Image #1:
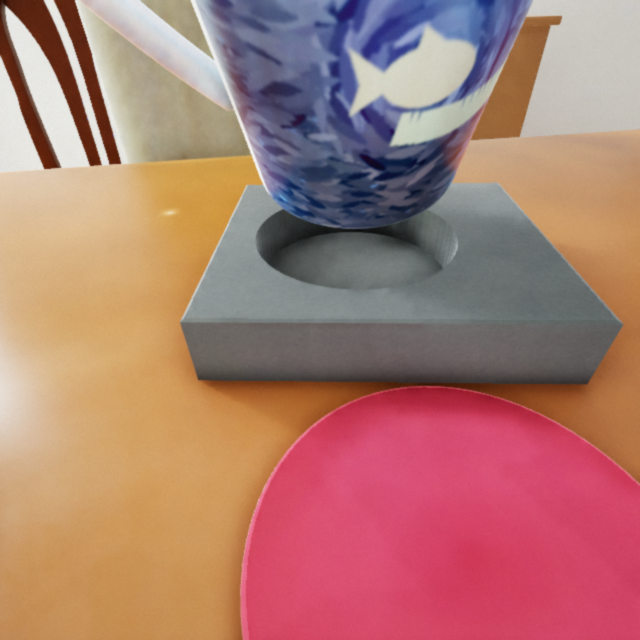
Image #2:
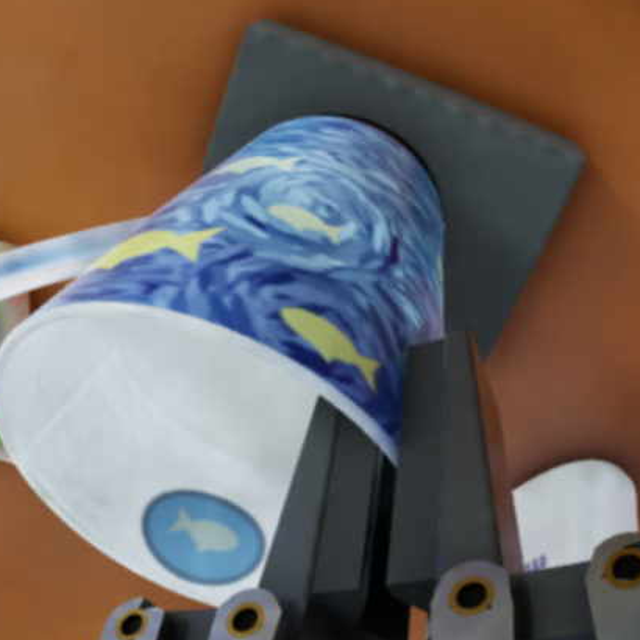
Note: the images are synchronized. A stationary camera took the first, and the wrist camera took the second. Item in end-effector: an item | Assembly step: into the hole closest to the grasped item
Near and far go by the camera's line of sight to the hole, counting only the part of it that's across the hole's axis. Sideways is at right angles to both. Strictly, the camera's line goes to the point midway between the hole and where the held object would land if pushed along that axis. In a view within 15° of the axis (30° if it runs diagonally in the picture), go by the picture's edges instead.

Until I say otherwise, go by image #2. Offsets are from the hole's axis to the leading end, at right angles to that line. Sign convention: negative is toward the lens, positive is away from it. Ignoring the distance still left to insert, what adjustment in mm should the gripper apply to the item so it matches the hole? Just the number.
10.3
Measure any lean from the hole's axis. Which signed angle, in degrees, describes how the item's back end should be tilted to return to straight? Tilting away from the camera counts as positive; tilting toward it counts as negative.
-14°
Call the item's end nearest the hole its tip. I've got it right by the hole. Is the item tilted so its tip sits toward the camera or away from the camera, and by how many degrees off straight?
Tip toward the camera, 14°
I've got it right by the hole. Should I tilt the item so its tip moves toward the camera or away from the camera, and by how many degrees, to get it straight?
Tip away from the camera, 14°
